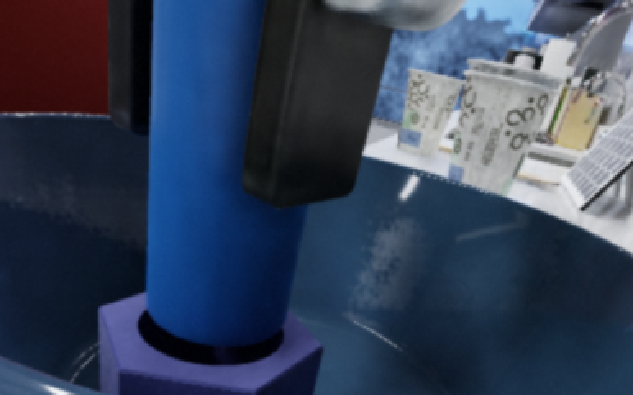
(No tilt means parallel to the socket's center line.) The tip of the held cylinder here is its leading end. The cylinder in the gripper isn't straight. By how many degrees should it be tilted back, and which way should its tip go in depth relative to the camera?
5°, tip toward the camera

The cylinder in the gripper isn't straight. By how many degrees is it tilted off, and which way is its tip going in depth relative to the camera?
5°, tip away from the camera

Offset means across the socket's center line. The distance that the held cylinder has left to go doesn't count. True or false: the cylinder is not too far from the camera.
False

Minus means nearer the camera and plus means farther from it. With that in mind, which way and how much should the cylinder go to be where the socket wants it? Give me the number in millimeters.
-3.9 mm

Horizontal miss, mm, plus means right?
0.7 mm
